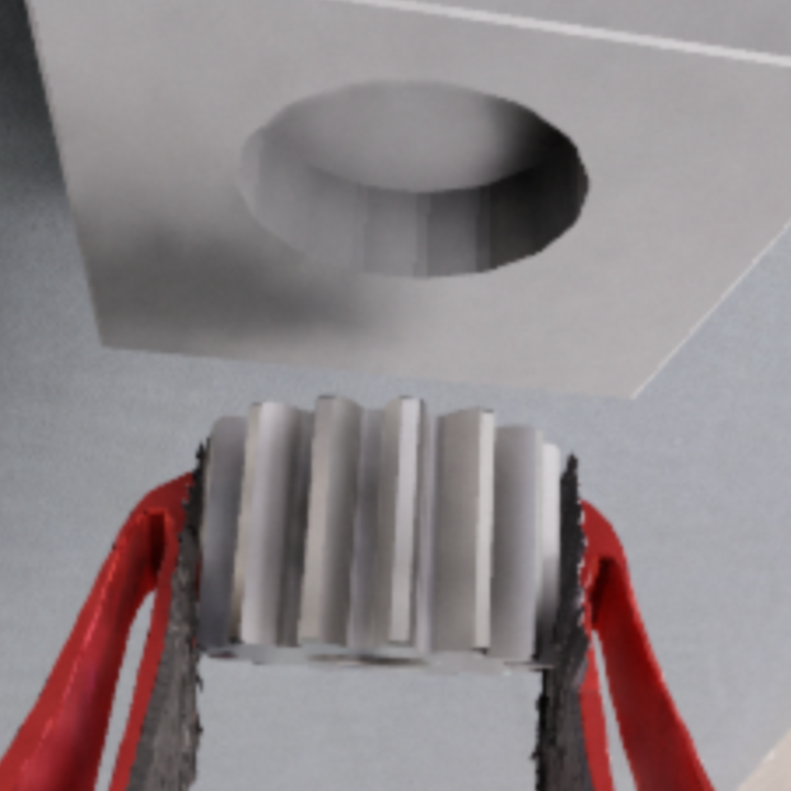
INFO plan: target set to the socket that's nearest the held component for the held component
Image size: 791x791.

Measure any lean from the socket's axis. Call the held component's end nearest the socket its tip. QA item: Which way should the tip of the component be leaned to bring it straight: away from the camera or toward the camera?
The tip should be leaned 5° away from the camera.
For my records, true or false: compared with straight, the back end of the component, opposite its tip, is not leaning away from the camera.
False
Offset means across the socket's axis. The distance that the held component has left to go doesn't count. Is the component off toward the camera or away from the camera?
away from the camera
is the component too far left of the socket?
yes
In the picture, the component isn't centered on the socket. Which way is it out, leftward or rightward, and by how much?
Leftward, 2.3 mm
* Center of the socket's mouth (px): (413, 193)
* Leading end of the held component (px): (383, 446)
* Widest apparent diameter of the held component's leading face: 351 px
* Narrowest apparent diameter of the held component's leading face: 91 px
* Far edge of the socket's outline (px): (408, 278)
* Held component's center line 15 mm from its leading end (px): (376, 570)
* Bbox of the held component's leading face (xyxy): [208, 393, 558, 486]
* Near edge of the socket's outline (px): (419, 80)
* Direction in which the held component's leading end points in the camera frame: [0.04, -0.95, 0.30]
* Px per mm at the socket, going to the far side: 4.2
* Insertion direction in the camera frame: [0.03, -0.92, 0.39]
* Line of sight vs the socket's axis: 57 deg
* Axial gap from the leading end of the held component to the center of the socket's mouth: 34.7 mm
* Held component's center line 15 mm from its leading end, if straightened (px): (378, 567)
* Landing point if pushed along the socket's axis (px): (395, 203)
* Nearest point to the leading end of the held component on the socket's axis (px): (403, 440)
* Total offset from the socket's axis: 3.4 mm
